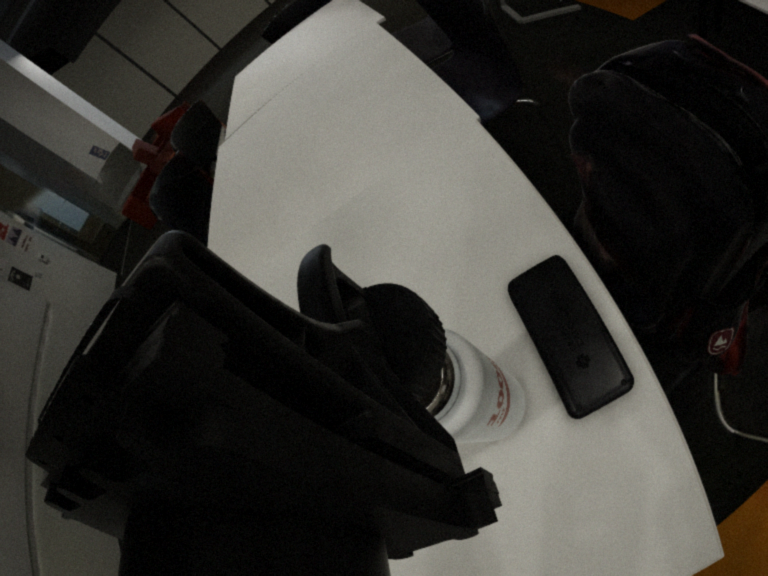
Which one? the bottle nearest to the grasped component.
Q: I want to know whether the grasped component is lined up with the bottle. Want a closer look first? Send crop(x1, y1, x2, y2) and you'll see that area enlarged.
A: crop(280, 190, 580, 490)
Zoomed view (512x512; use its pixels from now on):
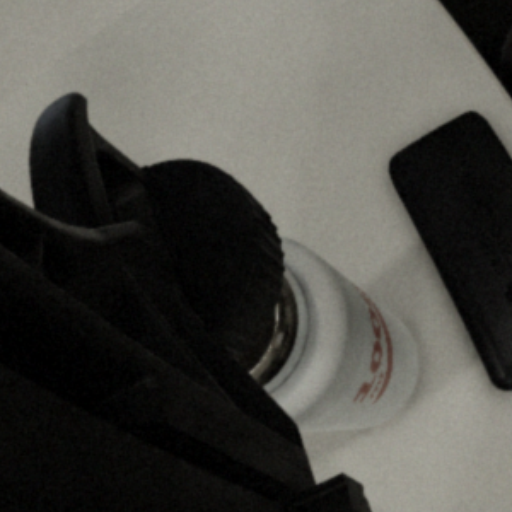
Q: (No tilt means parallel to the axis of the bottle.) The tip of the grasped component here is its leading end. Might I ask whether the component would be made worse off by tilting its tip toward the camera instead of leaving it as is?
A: Yes
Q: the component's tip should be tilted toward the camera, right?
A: no
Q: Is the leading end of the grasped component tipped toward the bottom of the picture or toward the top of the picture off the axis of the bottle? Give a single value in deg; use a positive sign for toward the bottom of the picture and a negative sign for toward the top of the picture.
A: 3.8
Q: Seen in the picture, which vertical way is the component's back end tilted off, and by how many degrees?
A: Up, 3.8°
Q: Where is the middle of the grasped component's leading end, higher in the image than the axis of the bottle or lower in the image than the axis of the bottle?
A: higher
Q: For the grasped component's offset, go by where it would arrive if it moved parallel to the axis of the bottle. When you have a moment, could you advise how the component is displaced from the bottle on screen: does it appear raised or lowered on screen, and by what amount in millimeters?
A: Raised, 9.9 mm
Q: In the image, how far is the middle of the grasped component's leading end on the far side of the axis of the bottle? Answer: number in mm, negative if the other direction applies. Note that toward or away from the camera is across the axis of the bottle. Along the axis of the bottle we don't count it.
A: -9.6
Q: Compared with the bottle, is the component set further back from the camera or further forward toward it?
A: Further forward
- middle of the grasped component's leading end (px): (189, 279)
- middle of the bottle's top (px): (210, 317)
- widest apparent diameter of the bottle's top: 147 px
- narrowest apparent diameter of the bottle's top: 129 px
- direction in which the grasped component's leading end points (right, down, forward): [0.52, 0.43, 0.74]
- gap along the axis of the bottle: 39.0 mm
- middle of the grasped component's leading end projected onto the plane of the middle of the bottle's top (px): (239, 301)
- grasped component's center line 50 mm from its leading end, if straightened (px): (96, 238)
